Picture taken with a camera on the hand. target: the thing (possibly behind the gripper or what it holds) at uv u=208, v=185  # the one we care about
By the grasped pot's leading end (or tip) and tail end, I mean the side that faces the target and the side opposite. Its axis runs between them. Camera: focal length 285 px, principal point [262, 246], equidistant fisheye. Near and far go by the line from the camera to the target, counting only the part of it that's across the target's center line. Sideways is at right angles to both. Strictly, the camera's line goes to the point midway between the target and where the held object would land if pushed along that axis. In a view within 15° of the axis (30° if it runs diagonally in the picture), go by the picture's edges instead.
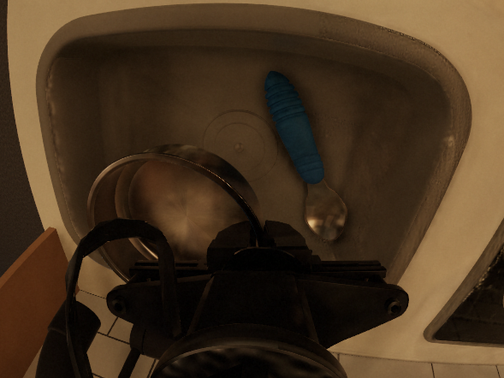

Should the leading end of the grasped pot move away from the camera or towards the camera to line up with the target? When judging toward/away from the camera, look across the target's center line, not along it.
towards
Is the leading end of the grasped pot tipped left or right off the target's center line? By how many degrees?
1.3° left
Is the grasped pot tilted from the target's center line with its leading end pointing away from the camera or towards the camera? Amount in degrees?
0.0°
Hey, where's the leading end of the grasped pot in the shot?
[187, 215]
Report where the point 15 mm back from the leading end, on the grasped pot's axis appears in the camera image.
[177, 231]
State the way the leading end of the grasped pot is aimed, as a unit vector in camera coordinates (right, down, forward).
[0.14, -0.62, 0.77]
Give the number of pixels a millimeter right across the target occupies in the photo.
1.9
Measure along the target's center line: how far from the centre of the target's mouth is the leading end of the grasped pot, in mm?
1.3 mm
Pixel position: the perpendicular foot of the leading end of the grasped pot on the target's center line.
[207, 186]
